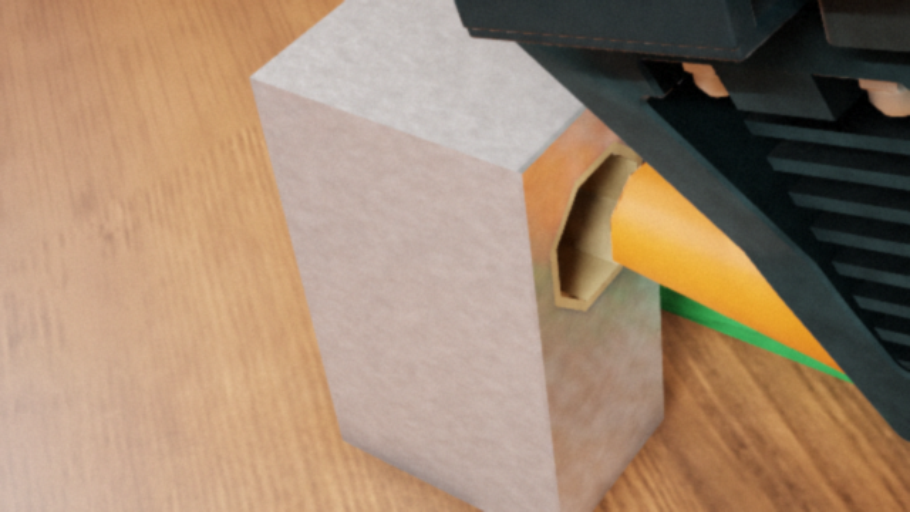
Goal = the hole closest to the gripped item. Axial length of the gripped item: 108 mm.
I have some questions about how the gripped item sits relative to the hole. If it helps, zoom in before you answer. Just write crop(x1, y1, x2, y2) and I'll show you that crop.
crop(530, 20, 840, 330)
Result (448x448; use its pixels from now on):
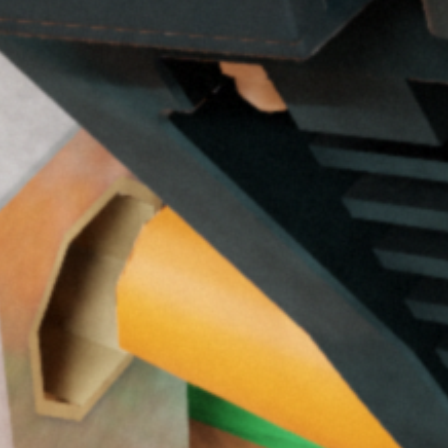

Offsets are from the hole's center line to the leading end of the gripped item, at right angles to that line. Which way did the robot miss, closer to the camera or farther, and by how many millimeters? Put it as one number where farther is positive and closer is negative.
+8.1 mm

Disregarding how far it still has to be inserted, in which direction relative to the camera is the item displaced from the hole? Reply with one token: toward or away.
away

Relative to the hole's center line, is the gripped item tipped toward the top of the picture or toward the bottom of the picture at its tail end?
down

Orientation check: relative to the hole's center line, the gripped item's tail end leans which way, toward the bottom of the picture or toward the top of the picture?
down

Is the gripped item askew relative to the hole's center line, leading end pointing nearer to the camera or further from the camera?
further
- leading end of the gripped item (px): (163, 268)
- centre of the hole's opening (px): (99, 301)
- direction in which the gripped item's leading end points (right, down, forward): [-0.75, -0.39, 0.54]
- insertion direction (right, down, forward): [-0.80, -0.32, 0.50]
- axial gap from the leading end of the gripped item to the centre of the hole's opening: 1.7 mm
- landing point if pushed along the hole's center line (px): (149, 263)
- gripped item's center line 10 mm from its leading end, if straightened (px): (249, 298)
